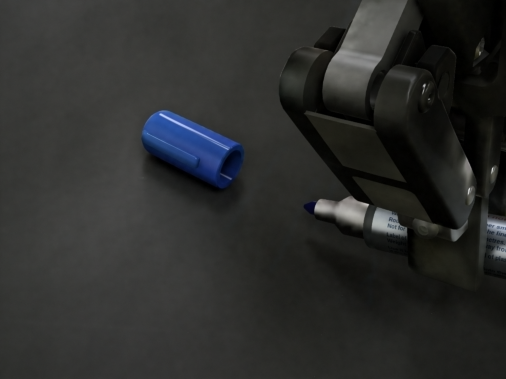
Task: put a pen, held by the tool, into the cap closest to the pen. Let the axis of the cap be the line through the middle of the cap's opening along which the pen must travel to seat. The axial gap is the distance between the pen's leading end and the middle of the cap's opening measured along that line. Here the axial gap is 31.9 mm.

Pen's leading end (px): (304, 206)
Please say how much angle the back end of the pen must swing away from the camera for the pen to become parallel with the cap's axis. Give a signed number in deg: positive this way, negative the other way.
13
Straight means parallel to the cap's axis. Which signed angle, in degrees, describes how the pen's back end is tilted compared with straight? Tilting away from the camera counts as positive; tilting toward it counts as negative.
-13°
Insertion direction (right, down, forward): [-0.83, -0.41, 0.39]
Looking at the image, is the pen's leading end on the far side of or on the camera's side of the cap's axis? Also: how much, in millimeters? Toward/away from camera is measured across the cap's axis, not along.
Camera's side, 1.2 mm
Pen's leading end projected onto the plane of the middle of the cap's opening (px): (228, 168)
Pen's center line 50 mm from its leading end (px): (442, 234)
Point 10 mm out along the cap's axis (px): (253, 178)
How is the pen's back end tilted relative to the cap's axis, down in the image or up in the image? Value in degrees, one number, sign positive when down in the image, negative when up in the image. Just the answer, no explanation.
-12
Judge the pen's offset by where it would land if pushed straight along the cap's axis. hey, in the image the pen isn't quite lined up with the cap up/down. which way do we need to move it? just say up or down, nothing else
up
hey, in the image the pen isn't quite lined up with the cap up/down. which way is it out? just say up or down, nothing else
down
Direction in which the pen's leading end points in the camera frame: [-0.81, -0.16, 0.57]
